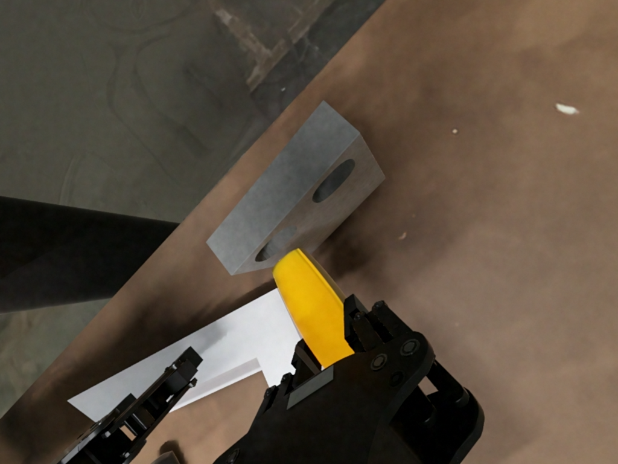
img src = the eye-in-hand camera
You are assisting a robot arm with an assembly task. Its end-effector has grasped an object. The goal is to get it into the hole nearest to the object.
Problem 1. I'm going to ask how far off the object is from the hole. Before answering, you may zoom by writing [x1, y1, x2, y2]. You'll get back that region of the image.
[230, 170, 410, 350]
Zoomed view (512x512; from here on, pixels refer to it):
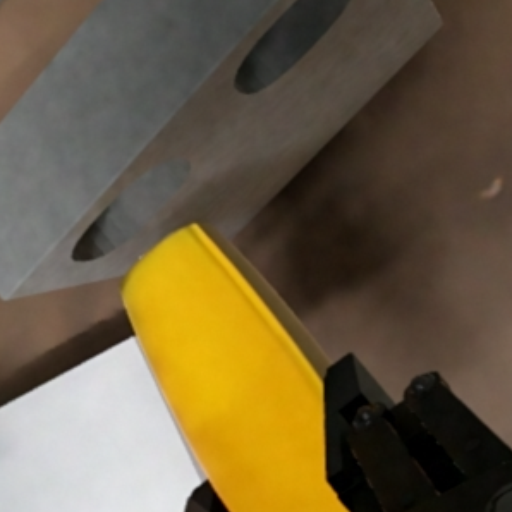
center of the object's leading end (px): [161, 249]
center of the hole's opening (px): [132, 211]
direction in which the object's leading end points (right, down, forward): [-0.53, -0.74, 0.41]
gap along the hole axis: 9.4 mm
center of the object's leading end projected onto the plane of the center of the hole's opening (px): [135, 218]

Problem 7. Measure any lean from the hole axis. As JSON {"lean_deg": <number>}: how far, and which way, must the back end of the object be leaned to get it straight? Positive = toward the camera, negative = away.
{"lean_deg": -8}

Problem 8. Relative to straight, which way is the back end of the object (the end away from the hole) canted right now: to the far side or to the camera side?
Camera side

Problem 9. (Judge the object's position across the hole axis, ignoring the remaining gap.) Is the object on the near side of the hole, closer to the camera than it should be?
No

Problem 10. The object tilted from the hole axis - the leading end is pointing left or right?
right

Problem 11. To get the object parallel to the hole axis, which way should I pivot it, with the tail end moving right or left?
right
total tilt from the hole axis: 11°
